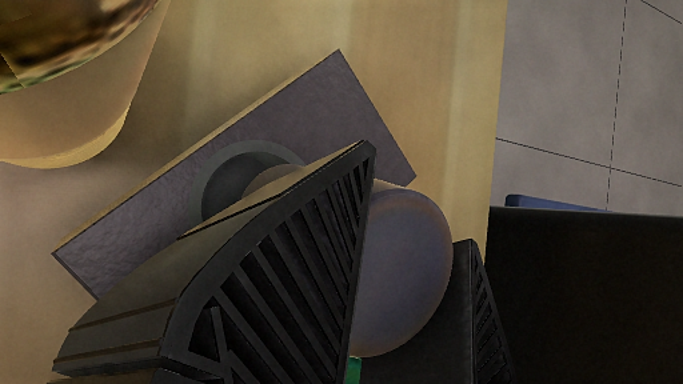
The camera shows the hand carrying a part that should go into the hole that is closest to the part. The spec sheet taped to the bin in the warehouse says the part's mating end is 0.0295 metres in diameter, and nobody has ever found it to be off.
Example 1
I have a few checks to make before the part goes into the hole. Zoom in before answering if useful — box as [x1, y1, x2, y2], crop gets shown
[130, 30, 430, 330]
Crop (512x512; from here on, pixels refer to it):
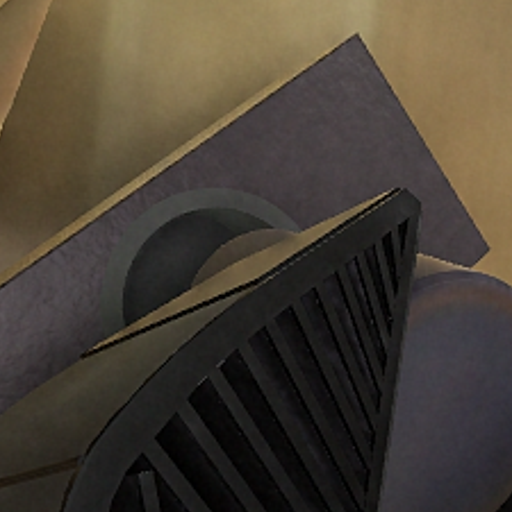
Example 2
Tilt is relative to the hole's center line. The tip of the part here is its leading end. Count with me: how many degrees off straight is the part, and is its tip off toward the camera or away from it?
7 degrees, toward the camera.
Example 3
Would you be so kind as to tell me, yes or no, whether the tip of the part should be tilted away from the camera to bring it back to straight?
Yes
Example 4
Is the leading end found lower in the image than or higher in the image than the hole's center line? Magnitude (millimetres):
0 mm
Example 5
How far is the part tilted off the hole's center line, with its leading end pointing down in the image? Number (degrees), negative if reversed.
-12
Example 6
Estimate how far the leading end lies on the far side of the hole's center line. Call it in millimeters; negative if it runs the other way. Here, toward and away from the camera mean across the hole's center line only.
3
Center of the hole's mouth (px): [221, 303]
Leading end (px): [266, 312]
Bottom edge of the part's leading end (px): [244, 394]
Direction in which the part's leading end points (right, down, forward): [-0.52, -0.23, 0.82]
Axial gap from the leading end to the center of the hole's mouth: 14 mm
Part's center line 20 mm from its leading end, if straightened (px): [321, 321]
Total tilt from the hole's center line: 13 degrees
